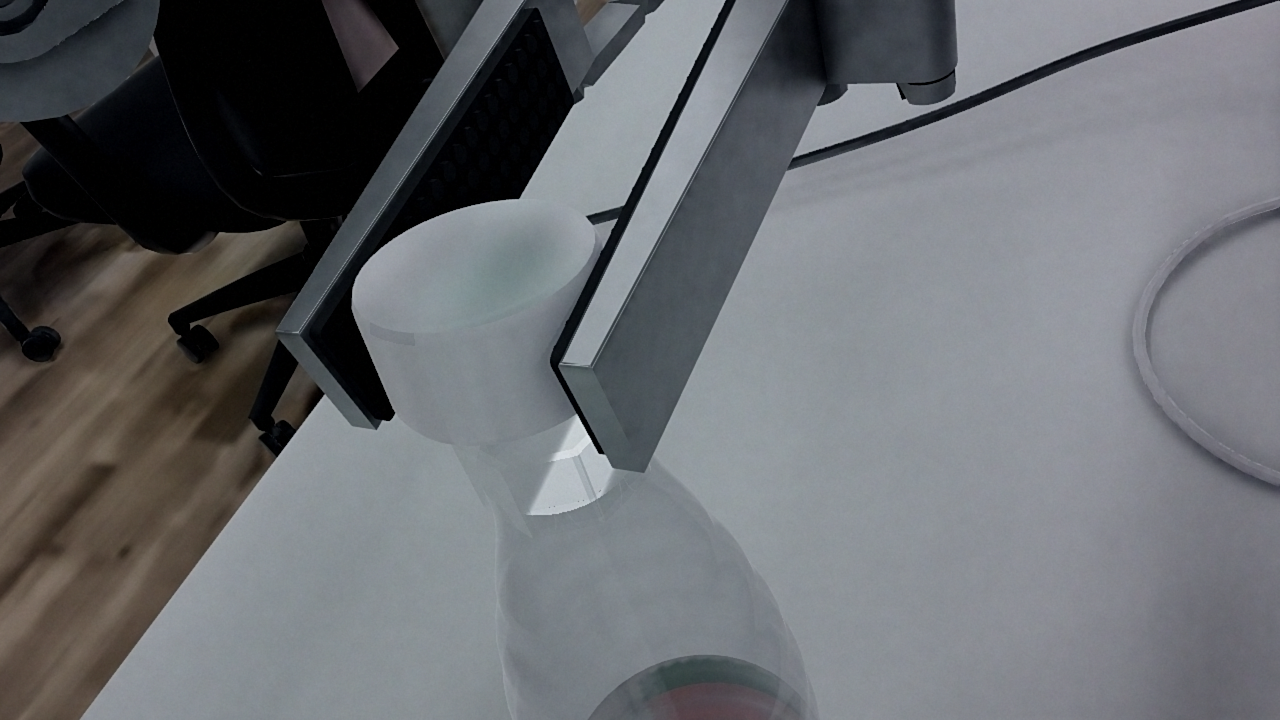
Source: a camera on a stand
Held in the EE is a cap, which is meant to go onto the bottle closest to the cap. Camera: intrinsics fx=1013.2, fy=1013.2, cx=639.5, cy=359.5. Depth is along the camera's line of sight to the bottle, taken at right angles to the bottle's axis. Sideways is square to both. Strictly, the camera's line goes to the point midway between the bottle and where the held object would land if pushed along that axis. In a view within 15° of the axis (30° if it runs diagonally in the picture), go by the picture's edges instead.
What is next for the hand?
Swing the cap's top 5 degrees left and 6 degrees toward the camera, pivoting on its lower end. Shift the cap 2.3 mm right. Then push it straight on.
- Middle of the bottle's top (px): (538, 395)
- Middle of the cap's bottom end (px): (510, 372)
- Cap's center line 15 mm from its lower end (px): (480, 282)
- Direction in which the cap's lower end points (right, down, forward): [0.19, 0.79, 0.58]
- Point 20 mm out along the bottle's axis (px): (493, 292)
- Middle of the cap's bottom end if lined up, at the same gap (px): (525, 364)
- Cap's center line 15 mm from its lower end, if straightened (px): (474, 291)
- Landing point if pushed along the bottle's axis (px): (524, 403)
